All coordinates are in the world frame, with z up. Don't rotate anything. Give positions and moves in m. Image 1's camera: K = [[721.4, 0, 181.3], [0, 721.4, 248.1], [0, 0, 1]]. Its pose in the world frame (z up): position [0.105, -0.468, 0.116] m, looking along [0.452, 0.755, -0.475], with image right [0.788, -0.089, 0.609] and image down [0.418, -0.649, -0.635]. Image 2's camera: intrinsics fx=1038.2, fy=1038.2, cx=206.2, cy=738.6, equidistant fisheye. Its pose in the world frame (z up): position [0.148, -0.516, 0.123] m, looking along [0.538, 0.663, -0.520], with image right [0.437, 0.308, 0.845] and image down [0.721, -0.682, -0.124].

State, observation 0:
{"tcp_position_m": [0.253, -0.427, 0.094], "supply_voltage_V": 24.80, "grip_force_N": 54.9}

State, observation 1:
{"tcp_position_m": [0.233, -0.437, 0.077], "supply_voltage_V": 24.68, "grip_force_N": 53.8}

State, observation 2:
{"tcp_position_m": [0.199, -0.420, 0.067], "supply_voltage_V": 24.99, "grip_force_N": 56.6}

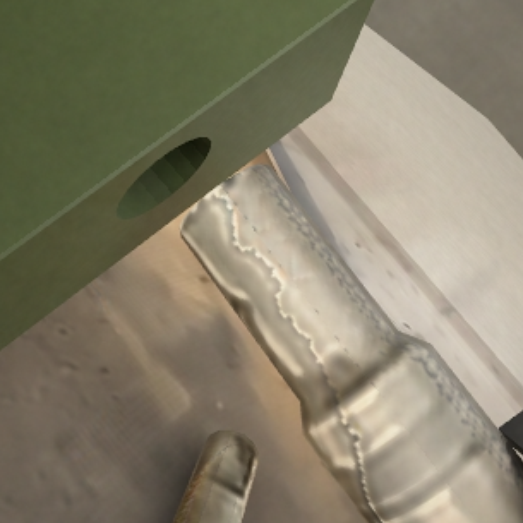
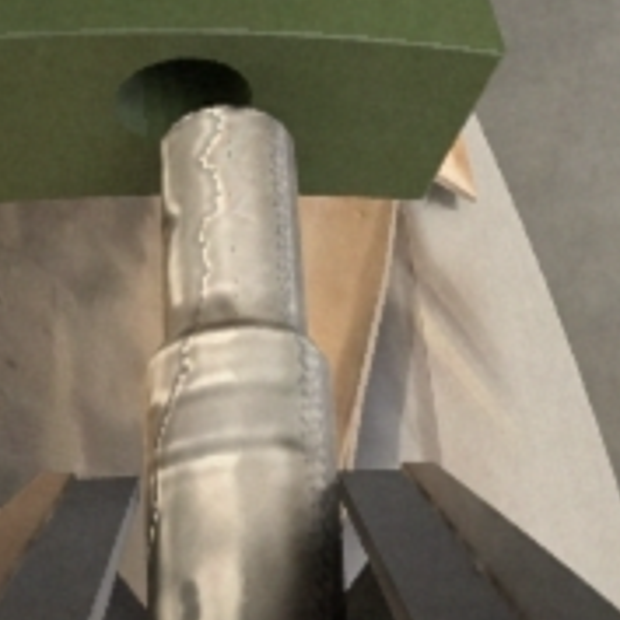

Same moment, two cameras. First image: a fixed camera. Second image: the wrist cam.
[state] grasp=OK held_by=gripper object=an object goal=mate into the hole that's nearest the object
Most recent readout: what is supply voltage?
24.99 V
